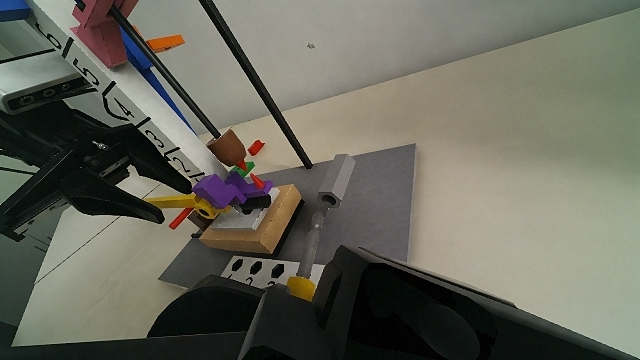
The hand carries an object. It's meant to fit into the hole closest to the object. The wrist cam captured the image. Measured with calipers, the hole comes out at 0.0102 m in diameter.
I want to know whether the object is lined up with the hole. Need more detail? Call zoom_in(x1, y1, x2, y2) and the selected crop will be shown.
zoom_in(260, 160, 360, 260)
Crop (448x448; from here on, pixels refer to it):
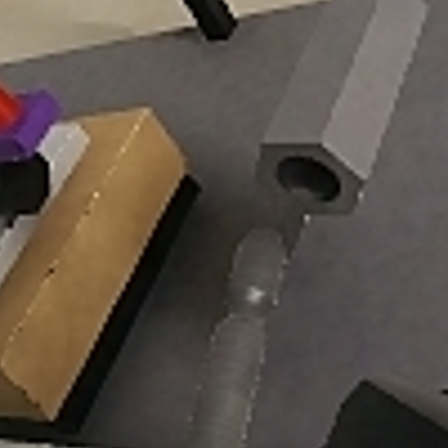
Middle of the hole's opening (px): [307, 179]
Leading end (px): [266, 234]
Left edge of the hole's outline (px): [276, 166]
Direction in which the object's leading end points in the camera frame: [0.20, -0.68, 0.70]
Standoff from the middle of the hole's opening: 9.7 mm
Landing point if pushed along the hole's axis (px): [287, 185]
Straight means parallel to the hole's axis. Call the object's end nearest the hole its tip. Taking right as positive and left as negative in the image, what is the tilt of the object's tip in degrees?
-7°
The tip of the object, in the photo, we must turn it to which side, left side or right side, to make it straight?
right
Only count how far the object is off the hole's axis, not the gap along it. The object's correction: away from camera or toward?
Toward the camera.
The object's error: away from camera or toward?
Away from the camera.
